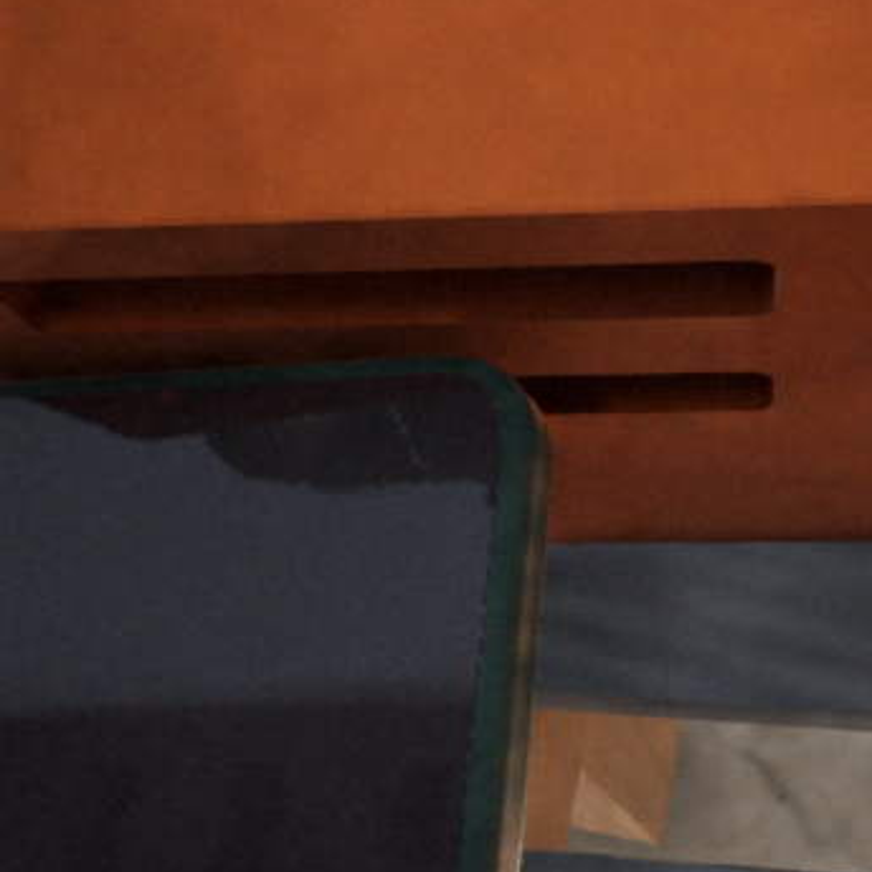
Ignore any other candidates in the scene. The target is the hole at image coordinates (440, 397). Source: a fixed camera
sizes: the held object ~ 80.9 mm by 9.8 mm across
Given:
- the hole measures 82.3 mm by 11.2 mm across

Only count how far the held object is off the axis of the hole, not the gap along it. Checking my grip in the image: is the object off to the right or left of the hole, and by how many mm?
Left, 24.9 mm

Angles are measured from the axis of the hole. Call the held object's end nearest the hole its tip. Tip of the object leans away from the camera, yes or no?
No

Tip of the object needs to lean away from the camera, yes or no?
Yes

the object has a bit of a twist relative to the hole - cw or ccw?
ccw

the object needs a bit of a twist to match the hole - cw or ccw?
cw

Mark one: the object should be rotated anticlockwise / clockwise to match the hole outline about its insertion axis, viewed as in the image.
clockwise
